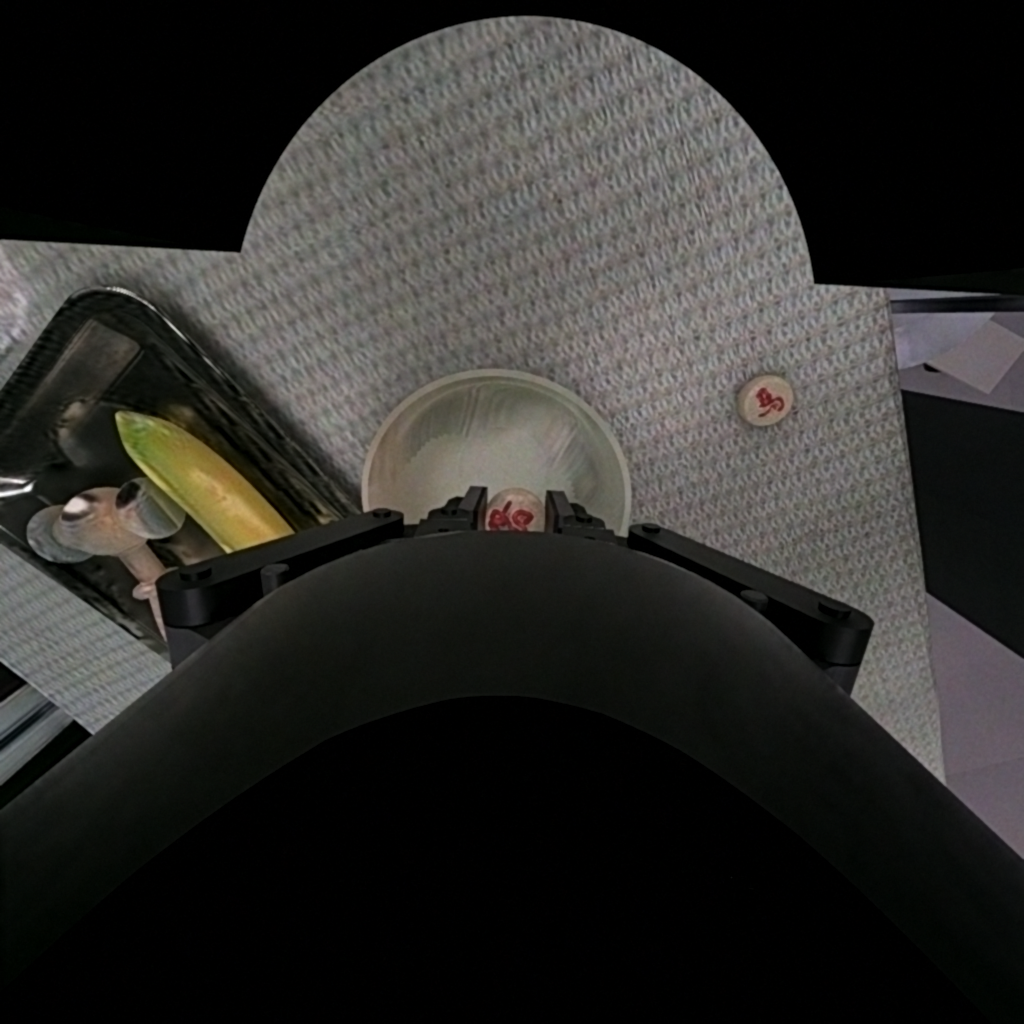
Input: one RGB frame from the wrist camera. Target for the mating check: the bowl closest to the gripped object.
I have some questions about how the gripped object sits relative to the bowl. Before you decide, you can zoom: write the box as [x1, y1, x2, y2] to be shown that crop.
[230, 270, 730, 770]
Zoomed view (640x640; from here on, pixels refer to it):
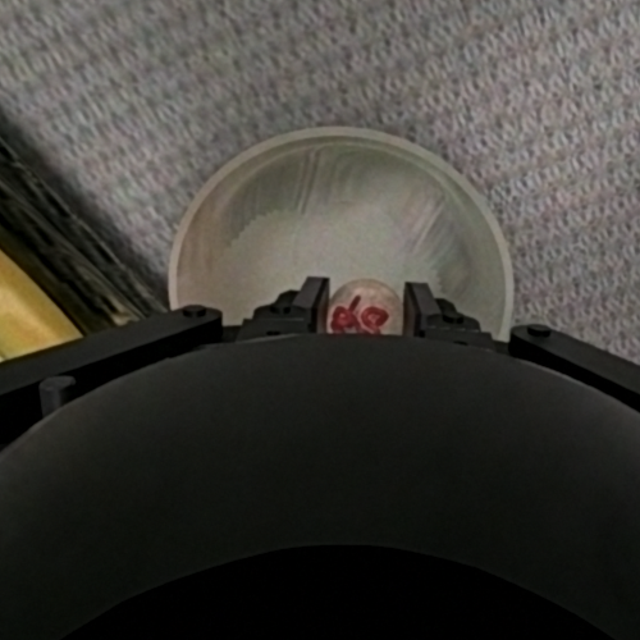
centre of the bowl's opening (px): (339,306)
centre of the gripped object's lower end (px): (365,312)
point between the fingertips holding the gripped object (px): (365,317)
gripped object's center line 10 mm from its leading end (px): (364,324)
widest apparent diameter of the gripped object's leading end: 74 px
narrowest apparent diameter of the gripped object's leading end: 69 px
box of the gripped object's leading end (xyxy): [328, 277, 402, 346]
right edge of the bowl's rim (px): (501,325)
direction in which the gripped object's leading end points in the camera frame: [0.02, -0.35, 0.94]
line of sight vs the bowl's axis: 24°
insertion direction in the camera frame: [0.03, -0.41, 0.91]
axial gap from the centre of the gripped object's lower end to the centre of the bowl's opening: 15.7 mm
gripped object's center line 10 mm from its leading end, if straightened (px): (364,326)
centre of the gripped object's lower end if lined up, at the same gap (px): (336,325)
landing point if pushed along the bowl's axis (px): (366,293)

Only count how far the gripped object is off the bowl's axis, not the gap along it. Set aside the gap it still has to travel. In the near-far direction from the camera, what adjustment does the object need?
Move it farther from the camera.

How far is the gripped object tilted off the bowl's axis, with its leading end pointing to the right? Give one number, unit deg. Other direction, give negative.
0

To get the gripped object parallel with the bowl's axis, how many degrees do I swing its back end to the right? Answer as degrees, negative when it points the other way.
0

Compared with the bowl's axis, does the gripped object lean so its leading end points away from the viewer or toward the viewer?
away

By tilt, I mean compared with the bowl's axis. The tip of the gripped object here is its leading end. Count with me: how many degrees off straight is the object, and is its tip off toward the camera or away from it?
4 degrees, away from the camera.
